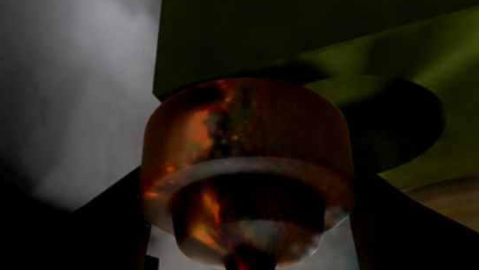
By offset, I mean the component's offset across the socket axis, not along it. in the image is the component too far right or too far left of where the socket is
too far left

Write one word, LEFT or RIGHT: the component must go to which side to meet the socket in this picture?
RIGHT

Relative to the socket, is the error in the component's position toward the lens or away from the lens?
Toward the lens

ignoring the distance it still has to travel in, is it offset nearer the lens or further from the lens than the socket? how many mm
nearer the lens, 5.9 mm

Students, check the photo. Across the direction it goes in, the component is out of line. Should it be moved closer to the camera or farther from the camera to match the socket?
Farther

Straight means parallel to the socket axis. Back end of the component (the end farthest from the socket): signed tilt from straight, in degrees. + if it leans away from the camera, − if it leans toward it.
-1.8°

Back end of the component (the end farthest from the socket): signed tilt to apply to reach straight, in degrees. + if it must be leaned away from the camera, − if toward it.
1.8°
